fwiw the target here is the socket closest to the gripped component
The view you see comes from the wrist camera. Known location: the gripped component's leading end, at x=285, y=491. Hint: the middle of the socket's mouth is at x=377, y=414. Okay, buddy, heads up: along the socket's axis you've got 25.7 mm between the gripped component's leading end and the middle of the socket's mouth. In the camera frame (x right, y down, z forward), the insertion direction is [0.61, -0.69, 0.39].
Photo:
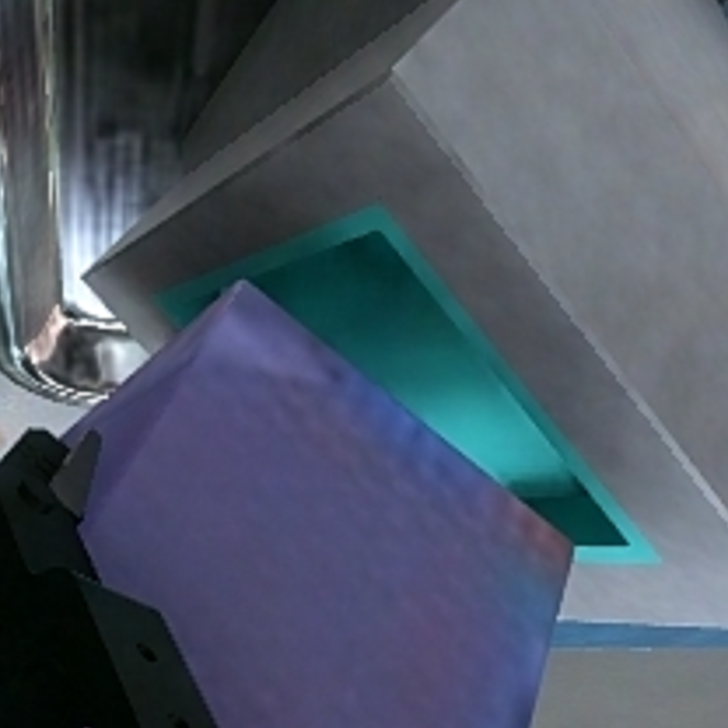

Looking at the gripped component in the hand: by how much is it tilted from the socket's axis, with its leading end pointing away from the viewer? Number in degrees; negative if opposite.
+14
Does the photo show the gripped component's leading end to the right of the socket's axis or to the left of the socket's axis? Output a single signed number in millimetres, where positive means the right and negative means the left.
-3.9
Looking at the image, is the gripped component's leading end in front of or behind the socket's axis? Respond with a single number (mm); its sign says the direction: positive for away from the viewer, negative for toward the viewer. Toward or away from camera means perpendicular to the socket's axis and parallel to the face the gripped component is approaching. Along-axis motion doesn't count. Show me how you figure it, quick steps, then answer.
Leading end at x=285, y=491, socket at x=377, y=414
Gap along the axis ≈ 25.7 mm
Pushed straight in, it lands at x=367, y=393
Its miss has a component of 10.1 px toward the viewer
Scale that way ≈ 2.7 px/mm
Offset = 10.1 / 2.7 = 3.7 mm
Answer: -3.7
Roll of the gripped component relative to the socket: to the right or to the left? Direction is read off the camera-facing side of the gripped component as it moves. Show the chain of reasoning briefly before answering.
Across its leading end, its midline runs from x=123, y=366 to x=437, y=608
Matched to the socket, that would run from x=138, y=353 to x=417, y=615
So it's rolled about 9° to the left
Answer: left
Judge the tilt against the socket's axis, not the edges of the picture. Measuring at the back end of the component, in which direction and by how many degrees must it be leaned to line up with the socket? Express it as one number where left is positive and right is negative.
+11°
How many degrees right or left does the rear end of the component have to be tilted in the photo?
11° left.
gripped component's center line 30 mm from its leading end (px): x=221, y=626
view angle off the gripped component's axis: 53°
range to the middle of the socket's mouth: 21.4 cm
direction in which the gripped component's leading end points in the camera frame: [0.38, -0.69, 0.61]
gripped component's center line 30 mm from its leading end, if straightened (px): x=179, y=619
